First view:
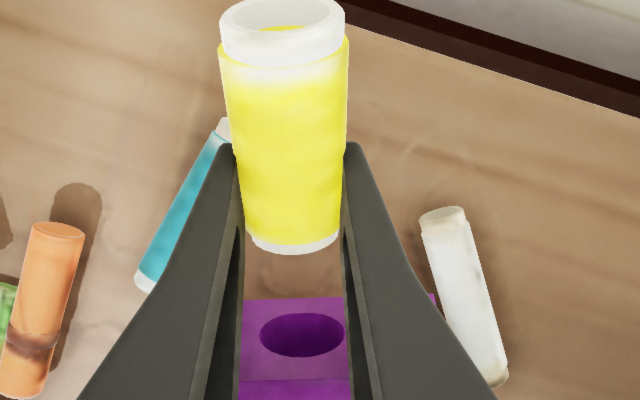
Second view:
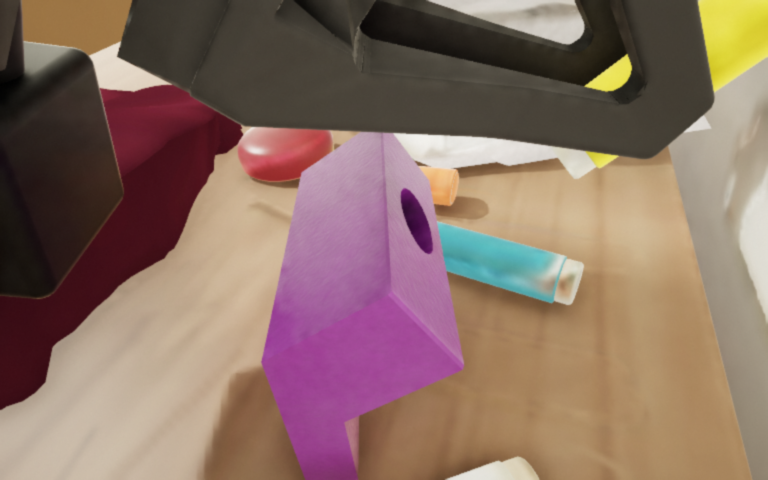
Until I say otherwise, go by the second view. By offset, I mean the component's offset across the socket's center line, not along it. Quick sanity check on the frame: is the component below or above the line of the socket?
Below
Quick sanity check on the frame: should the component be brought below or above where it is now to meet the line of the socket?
Above
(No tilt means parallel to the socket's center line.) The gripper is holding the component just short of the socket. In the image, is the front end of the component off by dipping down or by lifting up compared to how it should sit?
down
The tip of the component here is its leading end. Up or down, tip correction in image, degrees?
Up 6°
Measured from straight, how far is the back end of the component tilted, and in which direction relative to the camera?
5°, toward the camera
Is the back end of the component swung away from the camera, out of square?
No
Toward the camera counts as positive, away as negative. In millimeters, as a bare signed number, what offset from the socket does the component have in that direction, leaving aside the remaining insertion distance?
-1.6
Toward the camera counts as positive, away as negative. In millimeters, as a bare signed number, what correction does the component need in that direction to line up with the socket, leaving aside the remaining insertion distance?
1.6
